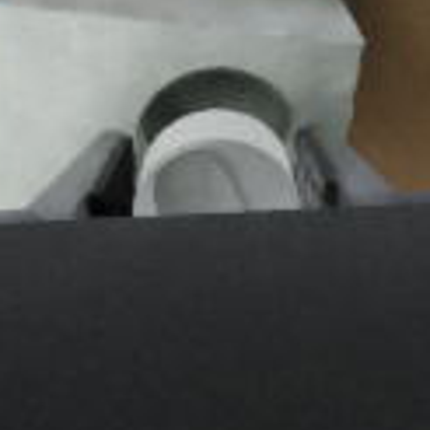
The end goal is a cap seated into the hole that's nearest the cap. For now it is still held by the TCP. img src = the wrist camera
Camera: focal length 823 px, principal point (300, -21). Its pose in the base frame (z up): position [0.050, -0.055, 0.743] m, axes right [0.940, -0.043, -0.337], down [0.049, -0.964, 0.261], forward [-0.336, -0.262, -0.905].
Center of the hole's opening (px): (218, 144)
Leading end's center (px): (216, 179)
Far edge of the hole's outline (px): (220, 217)
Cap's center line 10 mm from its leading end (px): (216, 202)
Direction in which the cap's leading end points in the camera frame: [-0.10, -0.23, 0.97]
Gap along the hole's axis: 1.7 mm
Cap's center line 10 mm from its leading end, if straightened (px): (217, 204)
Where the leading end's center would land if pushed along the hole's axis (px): (216, 175)

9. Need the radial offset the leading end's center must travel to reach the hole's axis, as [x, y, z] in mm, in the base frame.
[0.8, 7.1, -0.3]

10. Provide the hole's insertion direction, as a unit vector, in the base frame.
[-0.44, 0.01, -0.90]

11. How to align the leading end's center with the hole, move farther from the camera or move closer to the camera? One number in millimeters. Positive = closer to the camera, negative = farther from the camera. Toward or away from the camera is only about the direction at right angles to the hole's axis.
7.2

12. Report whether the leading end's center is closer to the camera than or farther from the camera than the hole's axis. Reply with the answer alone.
Farther

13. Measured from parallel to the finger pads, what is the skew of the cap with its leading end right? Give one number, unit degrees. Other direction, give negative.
0

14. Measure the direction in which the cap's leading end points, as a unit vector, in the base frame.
[-0.43, -0.03, -0.90]

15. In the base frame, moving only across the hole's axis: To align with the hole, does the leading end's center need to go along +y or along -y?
+y

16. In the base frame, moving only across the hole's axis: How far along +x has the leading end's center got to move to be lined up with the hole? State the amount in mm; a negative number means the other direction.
0.8

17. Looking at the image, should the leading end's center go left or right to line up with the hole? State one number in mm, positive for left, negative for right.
-0.6
